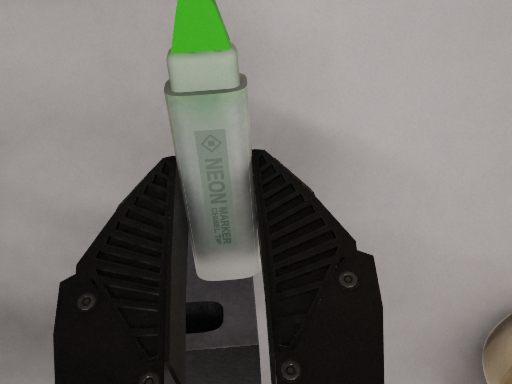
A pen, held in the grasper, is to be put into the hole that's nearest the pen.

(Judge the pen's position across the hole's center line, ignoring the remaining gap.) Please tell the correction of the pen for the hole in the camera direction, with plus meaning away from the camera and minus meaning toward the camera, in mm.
+4.9 mm
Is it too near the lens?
Yes
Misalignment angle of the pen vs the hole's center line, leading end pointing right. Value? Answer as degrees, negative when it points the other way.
0.8
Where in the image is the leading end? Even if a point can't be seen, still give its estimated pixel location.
(228, 268)
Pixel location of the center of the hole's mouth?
(192, 317)
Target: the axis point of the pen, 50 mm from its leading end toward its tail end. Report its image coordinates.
(214, 156)
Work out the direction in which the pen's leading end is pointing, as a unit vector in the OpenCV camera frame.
[0.06, 0.80, 0.60]
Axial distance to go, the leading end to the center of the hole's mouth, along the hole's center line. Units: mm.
29.3 mm
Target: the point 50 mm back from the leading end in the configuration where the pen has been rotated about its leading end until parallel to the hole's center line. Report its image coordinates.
(216, 155)
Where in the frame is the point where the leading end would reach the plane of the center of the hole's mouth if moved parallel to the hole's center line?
(233, 319)
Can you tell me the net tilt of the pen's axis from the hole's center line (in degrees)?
0.8°
